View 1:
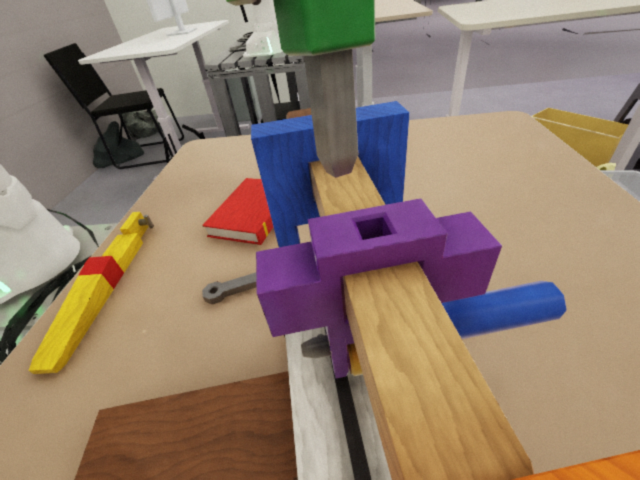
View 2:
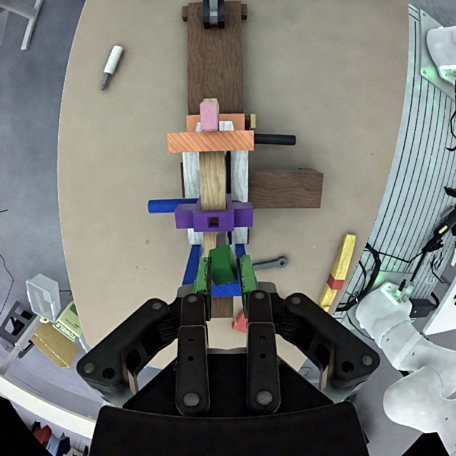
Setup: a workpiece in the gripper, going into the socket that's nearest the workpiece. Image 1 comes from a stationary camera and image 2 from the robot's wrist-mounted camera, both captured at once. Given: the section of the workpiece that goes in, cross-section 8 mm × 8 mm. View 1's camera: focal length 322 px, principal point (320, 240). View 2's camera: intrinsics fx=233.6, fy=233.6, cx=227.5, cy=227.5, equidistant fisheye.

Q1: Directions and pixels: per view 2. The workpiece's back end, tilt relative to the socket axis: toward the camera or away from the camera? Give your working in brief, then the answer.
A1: Leading end at (222, 234)
50 mm back along its center line: (222, 274)
If it were straight, that would be at (222, 266)
The difference has a component of 8.3 px away from the camera
At about 1.31 px/mm, that's 8.3 / 1.31 = 6.3 mm
Its back end leans asin(6.3 / 50) = 7° that way, so its leading end points toward the camera
Answer: Away
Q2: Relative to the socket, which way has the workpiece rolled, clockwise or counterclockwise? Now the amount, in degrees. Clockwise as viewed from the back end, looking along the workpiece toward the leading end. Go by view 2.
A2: Counterclockwise, 19°
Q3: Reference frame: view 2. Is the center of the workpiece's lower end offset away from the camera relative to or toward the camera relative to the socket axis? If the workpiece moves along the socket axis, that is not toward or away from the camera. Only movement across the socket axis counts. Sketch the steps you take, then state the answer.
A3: View 2: leading end at (222, 234), socket at (213, 222)
View 1: leading end at (338, 173), socket at (373, 225)
Let g be the gap along the axis, d the offset away from view 2's camera, and s the offset to the right in view 2
s ≈ 8.4 mm
In view 2 it looks 8.9 mm out along the axis: 0.36 g + 0.93 d - 0.05 s = 8.9
In view 1 it looks 13.9 mm out along the axis: 0.78 g + 0.61 d - 0.12 s = 13.9
Solving: g = 16.2 mm, d = 3.8 mm
Answer: Away
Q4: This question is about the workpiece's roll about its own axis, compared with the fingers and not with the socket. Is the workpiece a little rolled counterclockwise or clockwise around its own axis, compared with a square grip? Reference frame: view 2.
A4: Counterclockwise
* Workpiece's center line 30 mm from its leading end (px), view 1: (326, 40)
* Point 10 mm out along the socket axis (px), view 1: (373, 196)
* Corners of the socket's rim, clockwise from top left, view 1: (353, 219), (384, 213), (394, 232), (361, 238)
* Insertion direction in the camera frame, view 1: [0.11, 0.75, 0.65]
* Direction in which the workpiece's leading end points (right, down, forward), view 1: [0.12, 0.83, 0.55]
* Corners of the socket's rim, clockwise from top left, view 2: (207, 217), (218, 217), (218, 227), (208, 227)
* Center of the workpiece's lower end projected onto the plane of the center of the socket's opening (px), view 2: (222, 226)
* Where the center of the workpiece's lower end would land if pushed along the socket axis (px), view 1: (342, 221)
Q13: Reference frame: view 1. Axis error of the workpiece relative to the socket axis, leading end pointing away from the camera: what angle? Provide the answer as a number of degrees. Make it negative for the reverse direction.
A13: -7
